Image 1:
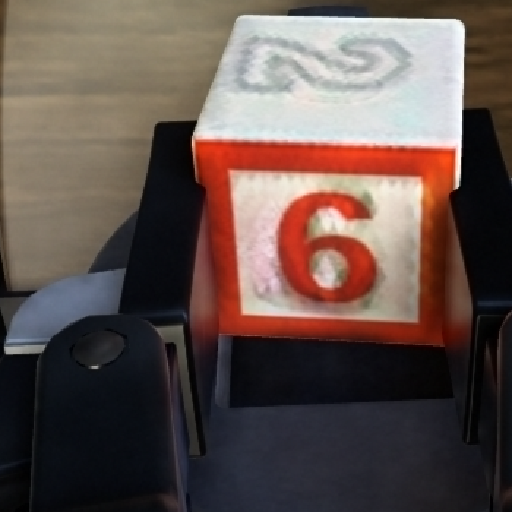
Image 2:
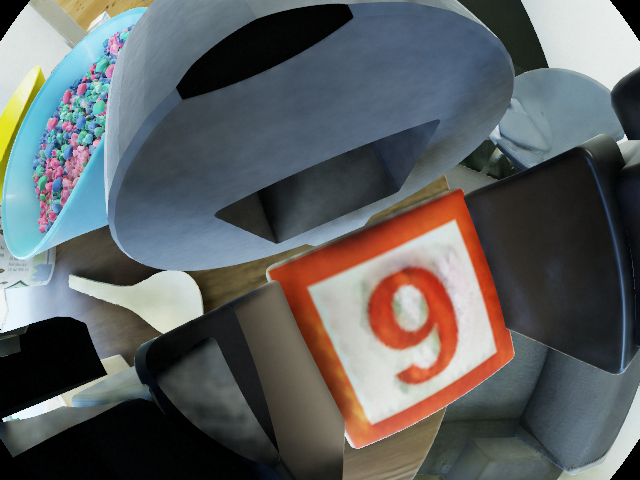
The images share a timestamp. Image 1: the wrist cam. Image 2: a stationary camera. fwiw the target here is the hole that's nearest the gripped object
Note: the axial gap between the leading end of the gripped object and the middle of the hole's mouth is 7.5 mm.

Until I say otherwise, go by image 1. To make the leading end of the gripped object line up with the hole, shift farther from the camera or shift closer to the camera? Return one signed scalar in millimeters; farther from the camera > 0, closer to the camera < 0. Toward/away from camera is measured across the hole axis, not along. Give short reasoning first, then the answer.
Image 1: leading end at (342,266), hole at (343,303)
Image 2: leading end at (352,234), hole at (335,198)
Let g be the gap along the axis, d the offset away from image 1's camera, and s the offset to the right in image 1
s ≈ 0.0 mm
In image 1 it looks 4.9 mm out along the axis: 0.69 g + 0.73 d = 4.9
In image 2 it looks 7.1 mm out along the axis: 0.96 g + 0.28 d - 0.03 s = 7.1
Solving: g = 7.5 mm, d = -0.4 mm
Answer: 0.4
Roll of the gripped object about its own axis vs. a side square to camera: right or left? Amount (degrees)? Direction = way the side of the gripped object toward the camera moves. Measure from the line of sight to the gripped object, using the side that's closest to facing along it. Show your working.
Across its leading end, its midline runs from (232,260) to (455,272)
Square to the camera, that would run from (231,267) to (454,264)
So it's rolled about 6° left
Answer: Left, 6 deg
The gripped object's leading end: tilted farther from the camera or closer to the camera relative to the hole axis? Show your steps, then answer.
Leading end at (342,266)
20 mm back along its center line: (340,139)
If it were straight, that would be at (341,149)
The difference has a component of 10.1 px farther from the camera
At about 5.12 px/mm, that's 10.1 / 5.12 = 2.0 mm
Its tail end leans asin(2.0 / 20) = 6° that way, so its leading end points closer to the camera
Answer: Closer
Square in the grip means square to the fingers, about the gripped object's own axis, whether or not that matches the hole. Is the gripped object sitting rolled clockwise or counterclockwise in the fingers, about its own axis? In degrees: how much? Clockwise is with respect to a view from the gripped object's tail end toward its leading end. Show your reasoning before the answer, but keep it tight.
Across its leading end, its midline runs from (232,260) to (455,272)
Square in the fingers, that would run from (231,269) to (454,262)
So it's rolled about 8° clockwise
Answer: Clockwise, 8 deg
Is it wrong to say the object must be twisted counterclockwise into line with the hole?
No
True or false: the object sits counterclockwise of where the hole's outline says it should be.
False.
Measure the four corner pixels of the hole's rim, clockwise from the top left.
(225,221), (452,214), (483,400), (214,408)
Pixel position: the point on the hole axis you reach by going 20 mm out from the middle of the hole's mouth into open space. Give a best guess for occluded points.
(341,193)
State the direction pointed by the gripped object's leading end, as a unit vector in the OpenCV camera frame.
[0.03, 0.83, 0.56]
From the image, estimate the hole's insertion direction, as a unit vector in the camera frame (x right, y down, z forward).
[0.03, 0.77, 0.64]
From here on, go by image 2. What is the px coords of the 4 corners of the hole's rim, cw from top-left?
(208,214), (442,117), (398,192), (277,244)
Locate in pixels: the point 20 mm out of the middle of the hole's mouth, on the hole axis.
(379,299)
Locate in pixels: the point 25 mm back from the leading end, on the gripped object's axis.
(401,355)
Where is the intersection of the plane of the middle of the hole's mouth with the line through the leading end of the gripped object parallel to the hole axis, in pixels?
(335,197)
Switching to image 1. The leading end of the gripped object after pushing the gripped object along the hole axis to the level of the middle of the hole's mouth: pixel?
(343,305)
